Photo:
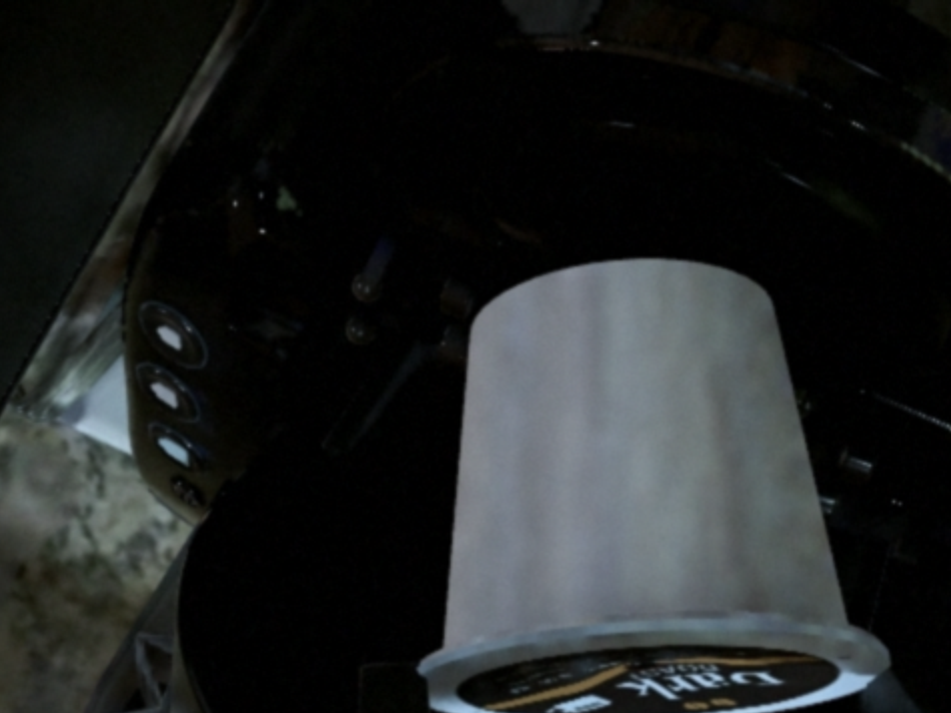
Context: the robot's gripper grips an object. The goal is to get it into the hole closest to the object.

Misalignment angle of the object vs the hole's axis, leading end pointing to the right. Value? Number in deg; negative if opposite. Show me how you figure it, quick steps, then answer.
Leading end at [620, 328]
30 mm back along its center line: [638, 571]
If it were straight, that would be at [519, 551]
The difference has a component of 116.4 px to the right
At about 8.85 px/mm, that's 116.4 / 8.85 = 13.2 mm
Its tail end leans asin(13.2 / 30) = 26° that way, so its leading end points to the left
Answer: -26
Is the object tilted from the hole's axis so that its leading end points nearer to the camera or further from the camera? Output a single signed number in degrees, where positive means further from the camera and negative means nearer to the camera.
4
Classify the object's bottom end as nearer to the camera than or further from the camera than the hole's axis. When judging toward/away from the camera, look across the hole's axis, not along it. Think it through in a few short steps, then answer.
Leading end at [620, 328], hole at [698, 275]
Gap along the axis ≈ 17.4 mm
Pushed straight in, it lands at [675, 207]
Its miss has a component of 52.8 px nearer to the camera
Scale that way ≈ 3.56 px/mm
Offset = 52.8 / 3.56 = 14.8 mm
Answer: nearer
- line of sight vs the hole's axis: 65°
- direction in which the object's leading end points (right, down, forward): [-0.02, -0.95, 0.32]
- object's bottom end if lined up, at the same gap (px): [648, 389]
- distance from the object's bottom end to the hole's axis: 16.1 mm
